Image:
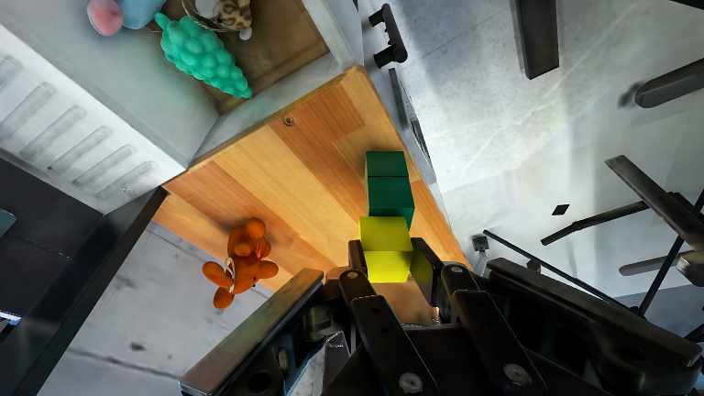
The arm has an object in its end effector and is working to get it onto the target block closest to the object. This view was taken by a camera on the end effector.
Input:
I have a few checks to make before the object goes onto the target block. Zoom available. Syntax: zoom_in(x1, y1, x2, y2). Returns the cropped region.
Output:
zoom_in(330, 170, 450, 290)
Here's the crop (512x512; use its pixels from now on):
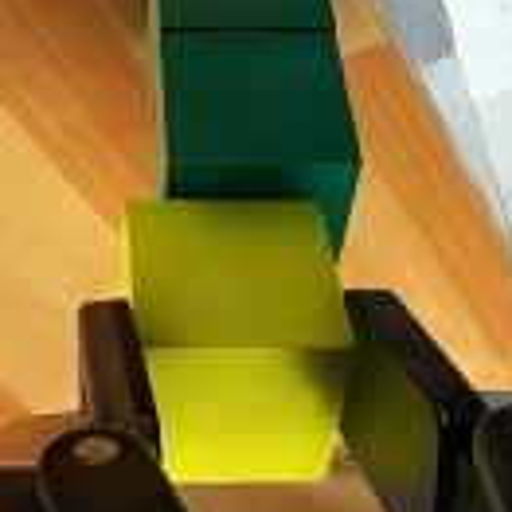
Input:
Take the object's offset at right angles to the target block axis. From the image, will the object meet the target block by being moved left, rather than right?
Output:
No
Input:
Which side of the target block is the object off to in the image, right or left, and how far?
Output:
Left, 7 mm
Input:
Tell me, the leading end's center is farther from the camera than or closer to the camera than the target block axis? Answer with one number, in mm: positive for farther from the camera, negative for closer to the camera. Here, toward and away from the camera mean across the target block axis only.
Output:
4
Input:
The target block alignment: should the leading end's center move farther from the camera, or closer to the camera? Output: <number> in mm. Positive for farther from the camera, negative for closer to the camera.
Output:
-4
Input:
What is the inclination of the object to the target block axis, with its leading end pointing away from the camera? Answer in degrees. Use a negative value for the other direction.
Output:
9
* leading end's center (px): (213, 268)
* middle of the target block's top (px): (255, 225)
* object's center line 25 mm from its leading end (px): (232, 394)
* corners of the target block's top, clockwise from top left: (166, 162), (365, 162), (335, 282), (157, 282)
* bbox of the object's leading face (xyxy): [116, 198, 319, 332]
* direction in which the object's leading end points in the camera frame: [-0.03, -0.60, 0.80]
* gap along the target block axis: 4 mm
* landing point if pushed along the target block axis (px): (211, 247)
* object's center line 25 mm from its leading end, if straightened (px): (226, 410)
